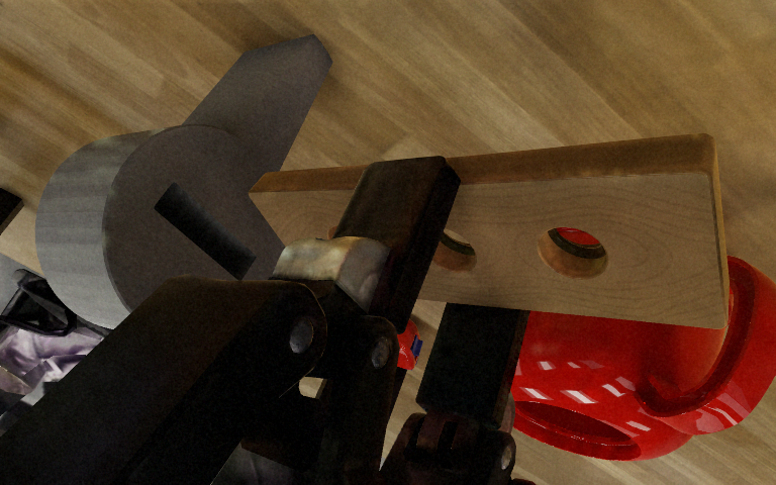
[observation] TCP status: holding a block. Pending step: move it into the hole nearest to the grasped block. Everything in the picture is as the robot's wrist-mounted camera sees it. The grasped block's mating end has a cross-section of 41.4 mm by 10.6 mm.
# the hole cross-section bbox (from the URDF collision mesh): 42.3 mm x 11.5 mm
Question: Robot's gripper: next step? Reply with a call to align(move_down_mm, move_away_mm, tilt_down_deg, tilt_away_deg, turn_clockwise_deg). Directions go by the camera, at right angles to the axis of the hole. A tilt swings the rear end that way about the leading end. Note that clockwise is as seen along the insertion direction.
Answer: align(0.6, -4.1, 0, 1, -9)
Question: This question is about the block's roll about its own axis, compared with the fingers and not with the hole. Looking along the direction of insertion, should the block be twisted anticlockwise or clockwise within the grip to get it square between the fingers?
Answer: anticlockwise
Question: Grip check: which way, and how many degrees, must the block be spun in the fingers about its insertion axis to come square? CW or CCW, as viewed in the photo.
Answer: CCW 11.4°
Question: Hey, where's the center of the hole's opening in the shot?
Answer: (209, 234)
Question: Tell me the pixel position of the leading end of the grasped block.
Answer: (289, 234)
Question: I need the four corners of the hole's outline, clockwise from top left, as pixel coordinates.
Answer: (173, 179), (256, 256), (241, 283), (153, 208)
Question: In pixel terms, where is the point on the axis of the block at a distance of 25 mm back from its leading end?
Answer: (352, 234)
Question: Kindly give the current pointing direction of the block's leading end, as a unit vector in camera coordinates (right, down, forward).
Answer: [-0.80, -0.02, 0.60]
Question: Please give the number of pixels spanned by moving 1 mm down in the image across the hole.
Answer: 3.0
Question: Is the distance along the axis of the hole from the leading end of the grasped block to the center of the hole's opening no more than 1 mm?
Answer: No
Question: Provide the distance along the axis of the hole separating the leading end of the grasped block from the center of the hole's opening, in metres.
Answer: 0.0330
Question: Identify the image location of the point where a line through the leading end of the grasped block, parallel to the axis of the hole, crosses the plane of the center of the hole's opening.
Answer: (219, 232)
